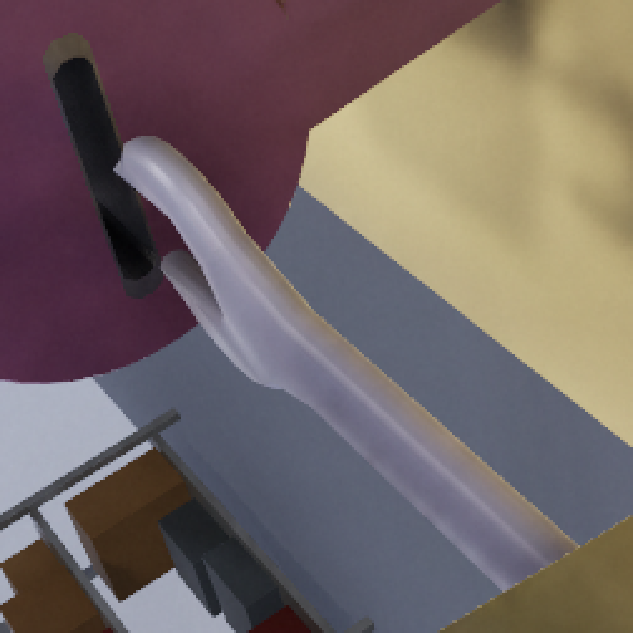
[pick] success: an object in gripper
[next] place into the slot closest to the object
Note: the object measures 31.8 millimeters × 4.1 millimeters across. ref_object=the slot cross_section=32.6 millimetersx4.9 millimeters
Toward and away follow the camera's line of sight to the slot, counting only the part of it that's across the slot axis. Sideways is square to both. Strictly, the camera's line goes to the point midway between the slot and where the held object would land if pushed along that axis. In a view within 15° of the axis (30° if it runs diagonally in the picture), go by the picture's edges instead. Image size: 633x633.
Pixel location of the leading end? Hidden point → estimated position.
[145, 206]
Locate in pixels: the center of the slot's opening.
[108, 174]
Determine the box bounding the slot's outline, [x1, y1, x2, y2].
[55, 57, 155, 279]
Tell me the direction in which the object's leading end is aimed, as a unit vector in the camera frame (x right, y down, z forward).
[-0.49, -0.43, 0.76]
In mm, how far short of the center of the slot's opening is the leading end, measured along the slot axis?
3.7 mm
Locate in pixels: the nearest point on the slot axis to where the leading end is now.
[122, 188]
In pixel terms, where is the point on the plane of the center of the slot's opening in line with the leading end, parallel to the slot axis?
[131, 192]
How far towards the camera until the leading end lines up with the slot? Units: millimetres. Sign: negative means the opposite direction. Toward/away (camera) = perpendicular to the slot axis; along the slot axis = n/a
4.4
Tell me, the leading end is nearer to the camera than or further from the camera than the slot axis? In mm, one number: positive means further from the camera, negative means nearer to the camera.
4.4
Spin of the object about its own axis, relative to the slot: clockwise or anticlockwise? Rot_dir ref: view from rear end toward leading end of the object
anticlockwise
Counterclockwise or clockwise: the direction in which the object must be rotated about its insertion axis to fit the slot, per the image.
clockwise
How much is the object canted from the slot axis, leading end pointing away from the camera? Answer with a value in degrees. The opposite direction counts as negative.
5
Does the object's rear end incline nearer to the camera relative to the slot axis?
yes
